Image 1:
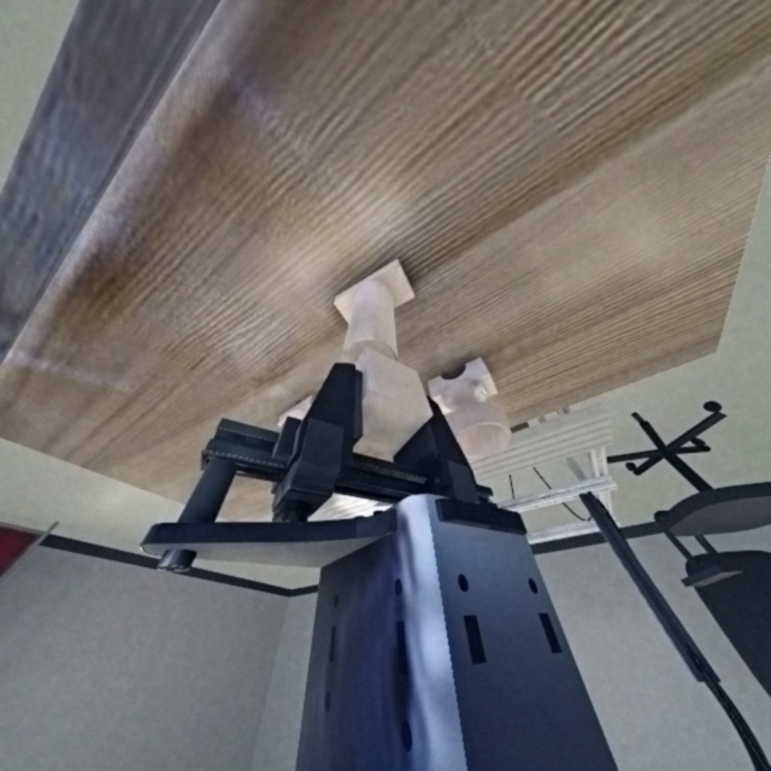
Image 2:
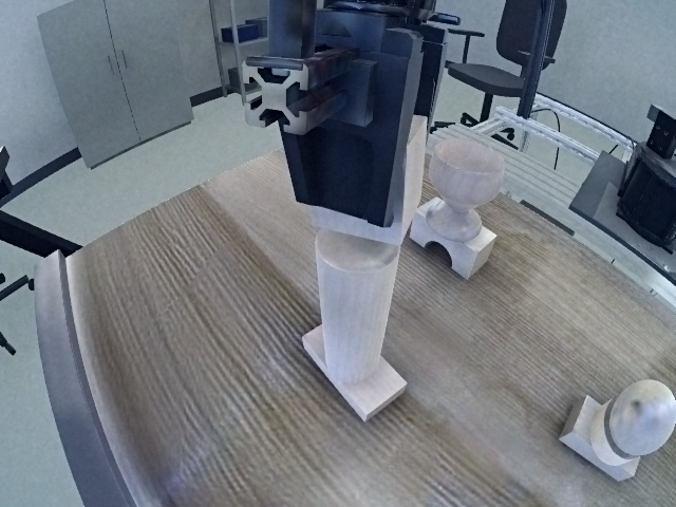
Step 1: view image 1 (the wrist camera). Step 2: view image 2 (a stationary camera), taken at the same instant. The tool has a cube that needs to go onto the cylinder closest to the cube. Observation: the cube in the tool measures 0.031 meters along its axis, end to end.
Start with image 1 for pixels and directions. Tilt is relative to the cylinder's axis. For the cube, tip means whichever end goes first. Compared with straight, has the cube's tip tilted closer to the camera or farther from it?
Farther from the camera.

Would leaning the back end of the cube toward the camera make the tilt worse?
Yes

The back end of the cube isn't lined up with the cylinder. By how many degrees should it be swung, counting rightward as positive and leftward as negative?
-5.5°

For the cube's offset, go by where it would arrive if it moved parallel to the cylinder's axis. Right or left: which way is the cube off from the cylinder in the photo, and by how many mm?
Right, 4 mm

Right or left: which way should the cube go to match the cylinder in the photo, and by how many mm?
Left, 4 mm

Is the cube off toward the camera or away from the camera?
away from the camera
